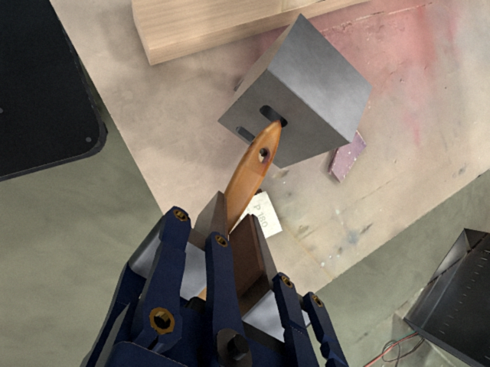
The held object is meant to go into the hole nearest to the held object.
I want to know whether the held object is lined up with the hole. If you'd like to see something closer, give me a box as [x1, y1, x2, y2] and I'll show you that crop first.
[220, 50, 350, 180]
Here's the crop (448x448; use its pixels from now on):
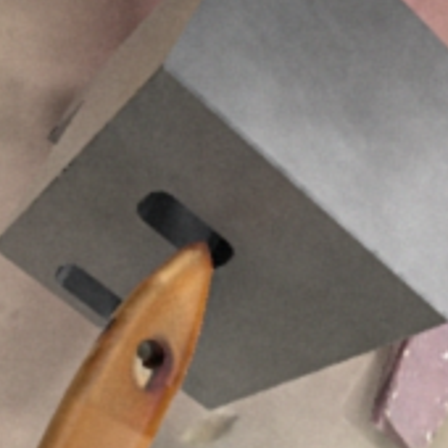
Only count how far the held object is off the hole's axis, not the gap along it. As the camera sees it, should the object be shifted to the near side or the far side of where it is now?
the far side
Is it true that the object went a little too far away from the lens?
No
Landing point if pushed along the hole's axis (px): (206, 236)
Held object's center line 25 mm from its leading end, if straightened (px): (155, 333)
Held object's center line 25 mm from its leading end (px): (153, 333)
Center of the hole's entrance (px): (184, 231)
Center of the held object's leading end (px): (202, 244)
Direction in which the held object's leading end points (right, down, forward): [0.45, -0.83, 0.35]
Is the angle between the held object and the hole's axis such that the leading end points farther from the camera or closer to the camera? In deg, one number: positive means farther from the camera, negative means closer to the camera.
-1.4
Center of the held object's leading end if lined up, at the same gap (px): (180, 239)
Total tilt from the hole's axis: 1.6°
